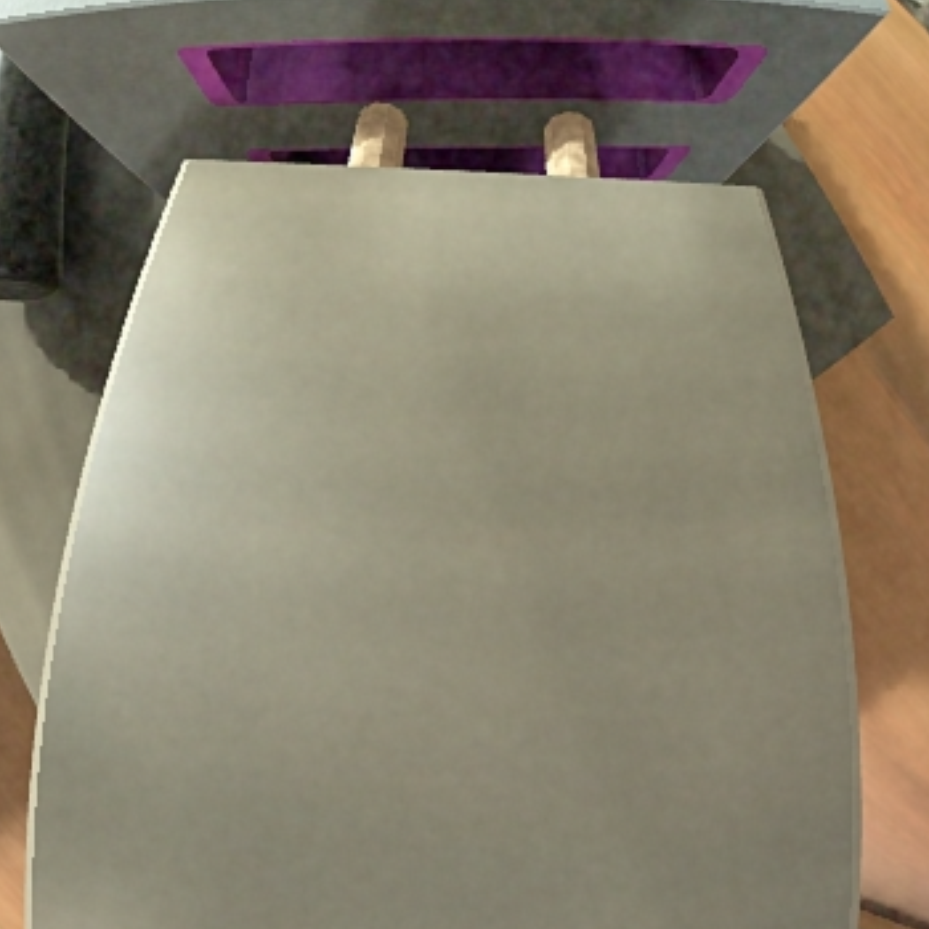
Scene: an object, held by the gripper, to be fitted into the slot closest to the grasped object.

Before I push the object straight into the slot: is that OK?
No. Swing the object's rear end 3° right and 20° farther from the camera, pivoting on its leading end. Then slide it straight in.
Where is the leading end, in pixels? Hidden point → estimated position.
(476, 121)
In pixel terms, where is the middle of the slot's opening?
(476, 71)
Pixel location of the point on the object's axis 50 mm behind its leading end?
(458, 575)
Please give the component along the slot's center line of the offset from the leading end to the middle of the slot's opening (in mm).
6.8 mm
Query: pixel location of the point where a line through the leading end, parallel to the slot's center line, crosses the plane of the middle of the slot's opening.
(474, 71)
